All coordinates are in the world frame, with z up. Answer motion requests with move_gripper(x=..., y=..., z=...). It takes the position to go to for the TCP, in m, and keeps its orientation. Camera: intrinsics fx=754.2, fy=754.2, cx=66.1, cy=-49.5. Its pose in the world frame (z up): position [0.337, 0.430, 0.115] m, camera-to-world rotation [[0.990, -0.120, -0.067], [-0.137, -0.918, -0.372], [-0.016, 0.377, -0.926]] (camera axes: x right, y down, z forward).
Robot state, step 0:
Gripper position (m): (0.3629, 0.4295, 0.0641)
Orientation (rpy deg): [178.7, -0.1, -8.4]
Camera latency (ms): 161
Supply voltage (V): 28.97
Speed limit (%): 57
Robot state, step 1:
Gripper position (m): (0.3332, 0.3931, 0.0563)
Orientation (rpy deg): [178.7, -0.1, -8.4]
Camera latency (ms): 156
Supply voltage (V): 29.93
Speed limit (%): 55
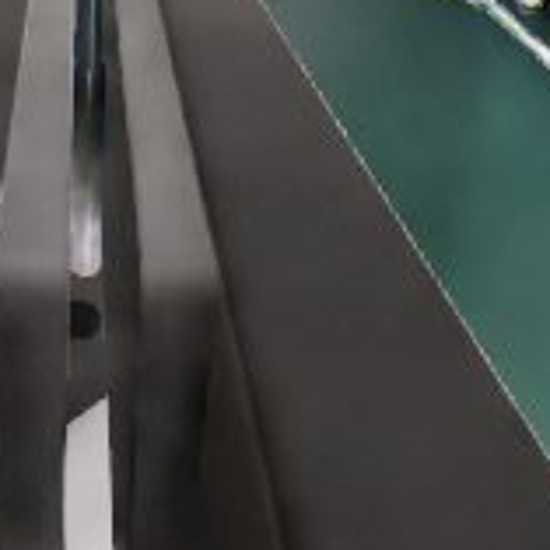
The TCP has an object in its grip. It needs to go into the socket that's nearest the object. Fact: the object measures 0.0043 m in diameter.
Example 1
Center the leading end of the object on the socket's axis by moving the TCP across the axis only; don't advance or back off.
move_gripper(x=0.3332, y=0.3931, z=0.0478)
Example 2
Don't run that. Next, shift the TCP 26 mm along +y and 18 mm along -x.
move_gripper(x=0.3152, y=0.4191, z=0.0563)
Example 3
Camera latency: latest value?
156 ms
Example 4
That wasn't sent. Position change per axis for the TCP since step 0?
(-0.0297, -0.0364, -0.0078)
